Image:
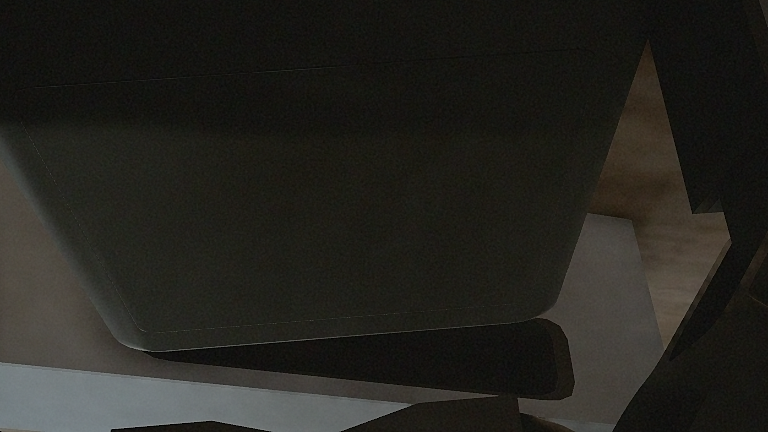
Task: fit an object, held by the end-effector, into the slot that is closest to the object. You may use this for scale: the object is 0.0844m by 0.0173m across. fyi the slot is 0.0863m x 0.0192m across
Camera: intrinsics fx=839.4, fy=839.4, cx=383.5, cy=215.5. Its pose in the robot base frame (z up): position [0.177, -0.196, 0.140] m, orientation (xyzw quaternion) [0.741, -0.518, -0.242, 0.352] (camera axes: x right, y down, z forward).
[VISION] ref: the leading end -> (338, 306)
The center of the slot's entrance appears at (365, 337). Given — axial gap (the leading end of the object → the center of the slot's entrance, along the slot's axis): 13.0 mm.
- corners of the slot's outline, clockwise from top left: (166, 275), (549, 322), (561, 398), (151, 355)
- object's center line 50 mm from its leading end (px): (320, 150)
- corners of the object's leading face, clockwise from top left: (147, 289), (520, 259), (534, 324), (142, 356)
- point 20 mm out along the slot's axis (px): (387, 285)
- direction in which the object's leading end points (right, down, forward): [0.01, 0.55, 0.83]
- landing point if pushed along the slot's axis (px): (326, 339)

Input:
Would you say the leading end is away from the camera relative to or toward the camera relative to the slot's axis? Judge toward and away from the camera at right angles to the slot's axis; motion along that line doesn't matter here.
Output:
toward

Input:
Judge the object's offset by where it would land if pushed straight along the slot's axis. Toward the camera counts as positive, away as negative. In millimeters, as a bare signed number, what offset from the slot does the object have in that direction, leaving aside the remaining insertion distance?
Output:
4.1

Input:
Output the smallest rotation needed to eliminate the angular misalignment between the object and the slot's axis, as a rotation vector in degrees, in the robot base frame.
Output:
[-1, 6, -14]

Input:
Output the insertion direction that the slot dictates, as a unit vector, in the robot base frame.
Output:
[-0.99, -0.12, 0.00]

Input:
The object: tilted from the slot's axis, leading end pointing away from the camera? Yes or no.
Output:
yes

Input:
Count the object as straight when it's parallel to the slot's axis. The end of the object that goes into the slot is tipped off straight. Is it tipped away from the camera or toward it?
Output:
away

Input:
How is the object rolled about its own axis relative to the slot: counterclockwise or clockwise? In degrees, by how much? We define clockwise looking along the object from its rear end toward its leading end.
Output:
counterclockwise, 5°

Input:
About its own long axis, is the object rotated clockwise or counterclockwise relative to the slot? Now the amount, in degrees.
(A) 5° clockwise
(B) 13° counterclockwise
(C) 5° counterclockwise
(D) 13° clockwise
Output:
C

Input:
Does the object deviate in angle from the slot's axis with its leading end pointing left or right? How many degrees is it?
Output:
right, 11°
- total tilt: 15°
